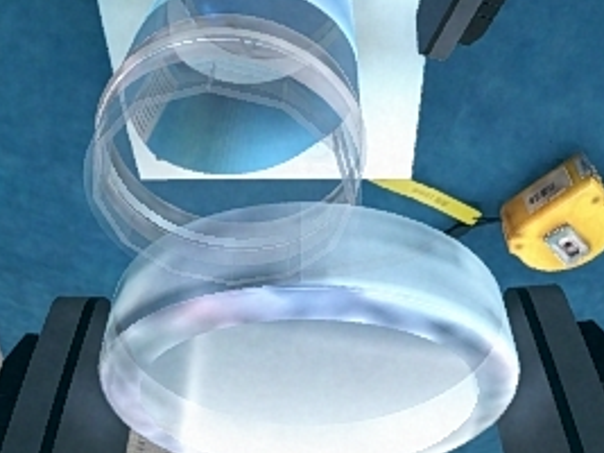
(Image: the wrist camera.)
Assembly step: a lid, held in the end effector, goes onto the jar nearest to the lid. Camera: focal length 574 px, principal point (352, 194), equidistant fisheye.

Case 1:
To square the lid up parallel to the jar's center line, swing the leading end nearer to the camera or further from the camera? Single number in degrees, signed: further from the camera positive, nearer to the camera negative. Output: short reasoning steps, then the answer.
If it were straight, the lid would be seen about 58° from end-on
It's seen about 58° from end-on
Its back end leans 58 - 58 = 0°
Answer: 0
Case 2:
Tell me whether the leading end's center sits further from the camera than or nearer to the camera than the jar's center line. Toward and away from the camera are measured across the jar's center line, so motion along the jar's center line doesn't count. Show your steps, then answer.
Leading end at (308, 344), jar at (221, 203)
Gap along the axis ≈ 31.3 mm
Pushed straight on, it lands at (310, 193)
Its miss has a component of 18.4 px nearer to the camera
Scale that way ≈ 4.03 px/mm
Offset = 18.4 / 4.03 = 4.6 mm
Answer: Nearer
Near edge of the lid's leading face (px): (339, 203)
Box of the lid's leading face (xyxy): [113, 203, 502, 424]
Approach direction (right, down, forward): [-0.04, -0.68, 0.73]
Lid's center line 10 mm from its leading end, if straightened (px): (307, 408)
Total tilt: 1 degree
